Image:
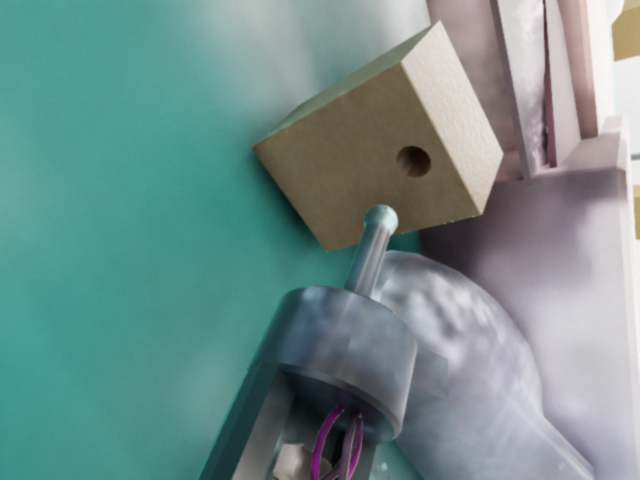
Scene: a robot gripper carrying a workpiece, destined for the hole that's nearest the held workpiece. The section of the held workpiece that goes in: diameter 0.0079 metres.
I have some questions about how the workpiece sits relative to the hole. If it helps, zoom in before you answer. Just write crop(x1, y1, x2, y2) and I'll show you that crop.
crop(270, 130, 480, 340)
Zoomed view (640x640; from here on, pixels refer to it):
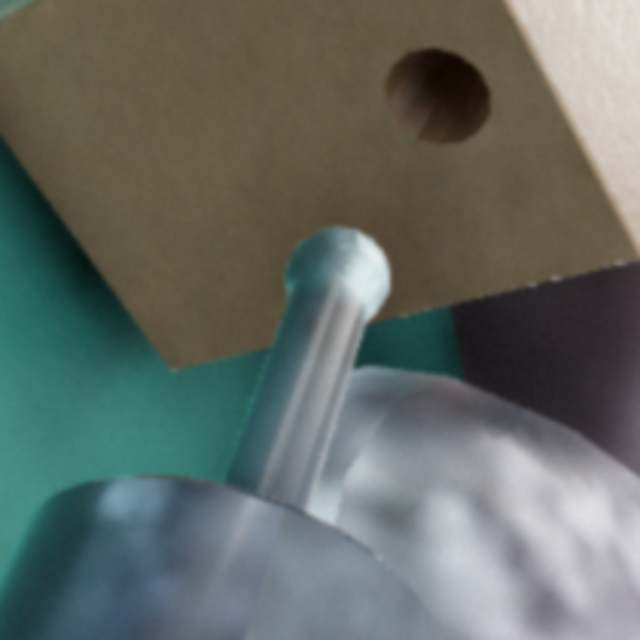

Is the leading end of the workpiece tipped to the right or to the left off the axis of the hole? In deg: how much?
9.3° left

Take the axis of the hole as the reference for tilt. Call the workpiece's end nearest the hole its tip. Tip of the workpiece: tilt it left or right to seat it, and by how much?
Right by 9.3°

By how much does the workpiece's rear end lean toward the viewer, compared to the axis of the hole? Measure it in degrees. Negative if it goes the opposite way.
-1.7

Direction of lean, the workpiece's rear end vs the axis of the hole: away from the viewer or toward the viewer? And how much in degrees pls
1.7° away

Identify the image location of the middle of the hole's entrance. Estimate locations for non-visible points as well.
(436, 97)

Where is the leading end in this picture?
(348, 244)

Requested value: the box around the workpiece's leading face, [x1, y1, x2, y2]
[308, 214, 388, 274]

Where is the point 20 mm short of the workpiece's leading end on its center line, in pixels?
(281, 446)

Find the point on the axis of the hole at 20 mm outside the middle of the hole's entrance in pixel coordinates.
(355, 230)

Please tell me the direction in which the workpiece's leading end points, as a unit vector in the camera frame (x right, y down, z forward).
[0.32, -0.72, 0.62]

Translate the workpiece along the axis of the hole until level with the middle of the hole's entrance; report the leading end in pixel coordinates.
(433, 105)

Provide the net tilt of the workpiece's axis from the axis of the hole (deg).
9.4
